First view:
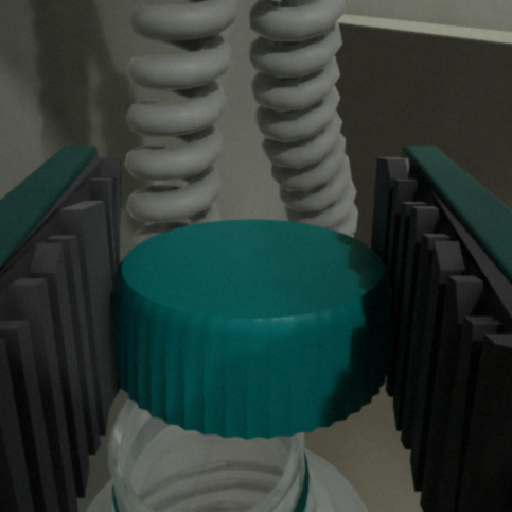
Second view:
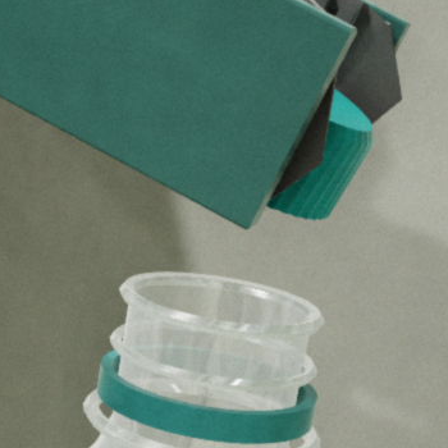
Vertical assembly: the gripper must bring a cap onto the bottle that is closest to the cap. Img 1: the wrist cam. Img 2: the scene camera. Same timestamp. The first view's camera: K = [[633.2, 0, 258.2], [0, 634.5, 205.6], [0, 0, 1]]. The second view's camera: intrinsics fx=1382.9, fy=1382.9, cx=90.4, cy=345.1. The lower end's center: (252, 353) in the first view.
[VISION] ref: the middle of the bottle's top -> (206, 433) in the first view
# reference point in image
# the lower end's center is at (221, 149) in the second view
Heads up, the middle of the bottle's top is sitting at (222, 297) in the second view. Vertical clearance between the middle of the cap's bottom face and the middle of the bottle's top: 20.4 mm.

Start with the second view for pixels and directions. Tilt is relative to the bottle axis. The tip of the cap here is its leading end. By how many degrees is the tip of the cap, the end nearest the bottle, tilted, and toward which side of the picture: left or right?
22° to the left

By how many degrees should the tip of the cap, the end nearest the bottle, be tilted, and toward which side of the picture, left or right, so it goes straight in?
22° to the right

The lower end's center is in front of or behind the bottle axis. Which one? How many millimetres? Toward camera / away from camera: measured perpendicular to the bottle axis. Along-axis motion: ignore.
6 mm in front

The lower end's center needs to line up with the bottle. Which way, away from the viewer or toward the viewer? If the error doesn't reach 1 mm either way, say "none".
away

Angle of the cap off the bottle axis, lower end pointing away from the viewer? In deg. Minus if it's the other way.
7

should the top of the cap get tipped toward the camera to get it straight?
no
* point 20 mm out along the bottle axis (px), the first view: (195, 344)
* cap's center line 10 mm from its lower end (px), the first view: (252, 275)
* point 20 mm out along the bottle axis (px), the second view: (247, 150)
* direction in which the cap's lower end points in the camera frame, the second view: [-0.48, 0.79, 0.38]
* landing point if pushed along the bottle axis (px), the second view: (196, 303)
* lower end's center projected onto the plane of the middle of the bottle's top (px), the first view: (255, 444)

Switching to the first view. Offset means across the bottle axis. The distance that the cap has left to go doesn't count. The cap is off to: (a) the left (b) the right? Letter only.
b

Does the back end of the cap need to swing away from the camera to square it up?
No

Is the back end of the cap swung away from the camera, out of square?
Yes
